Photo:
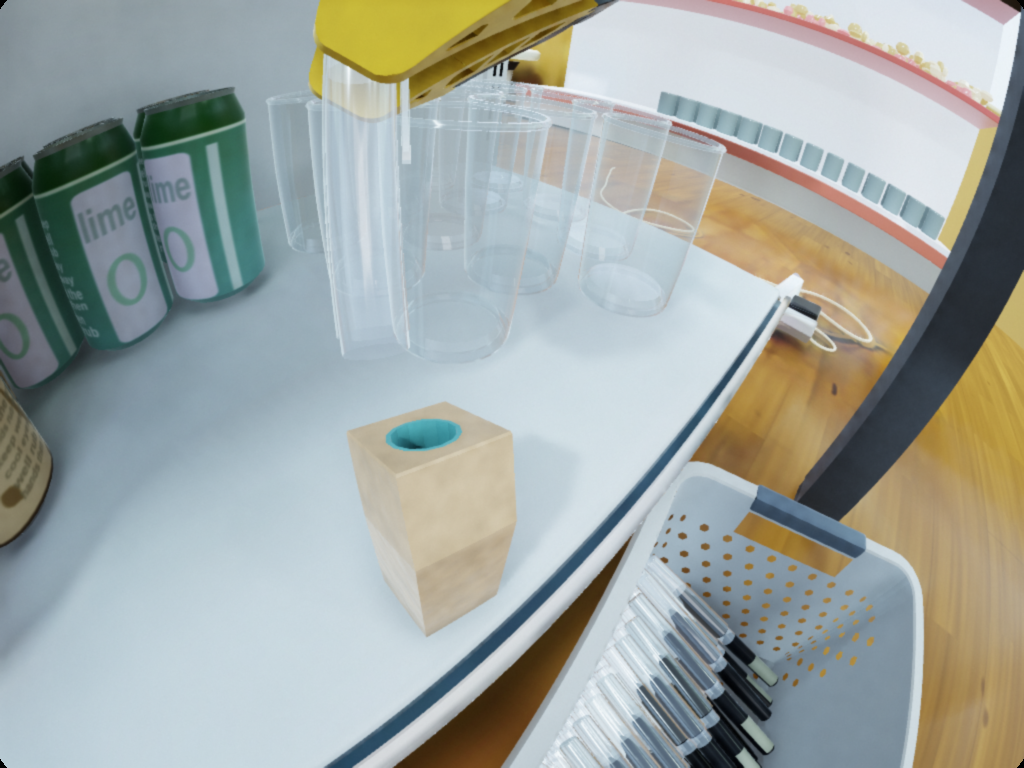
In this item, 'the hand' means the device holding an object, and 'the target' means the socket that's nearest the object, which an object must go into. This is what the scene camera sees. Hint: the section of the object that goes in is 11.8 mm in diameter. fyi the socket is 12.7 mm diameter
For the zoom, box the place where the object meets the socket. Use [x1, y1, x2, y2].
[60, 70, 590, 600]
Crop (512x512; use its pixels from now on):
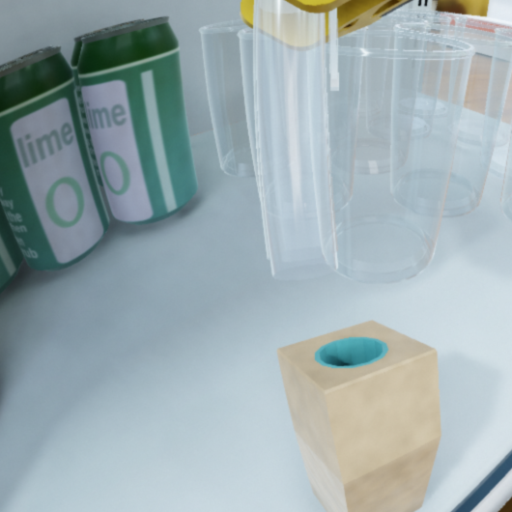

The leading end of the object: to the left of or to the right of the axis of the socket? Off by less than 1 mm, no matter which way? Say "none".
left

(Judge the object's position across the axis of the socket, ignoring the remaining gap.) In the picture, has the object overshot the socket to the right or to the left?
It has overshot to the left.

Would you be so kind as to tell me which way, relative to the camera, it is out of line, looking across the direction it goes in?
Toward the camera

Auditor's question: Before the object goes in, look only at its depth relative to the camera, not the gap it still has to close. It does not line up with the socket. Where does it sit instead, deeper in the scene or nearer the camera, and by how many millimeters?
Nearer the camera, 6.7 mm

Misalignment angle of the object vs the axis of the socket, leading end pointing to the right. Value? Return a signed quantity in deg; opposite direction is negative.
0
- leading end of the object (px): [305, 271]
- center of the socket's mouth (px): [351, 351]
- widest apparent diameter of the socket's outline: 65 px
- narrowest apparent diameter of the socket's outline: 26 px
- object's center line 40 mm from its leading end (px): [289, 29]
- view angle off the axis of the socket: 66°
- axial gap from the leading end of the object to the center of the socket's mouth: 18.0 mm
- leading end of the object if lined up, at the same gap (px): [340, 259]
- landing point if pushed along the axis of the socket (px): [320, 371]
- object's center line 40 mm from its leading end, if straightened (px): [288, 28]
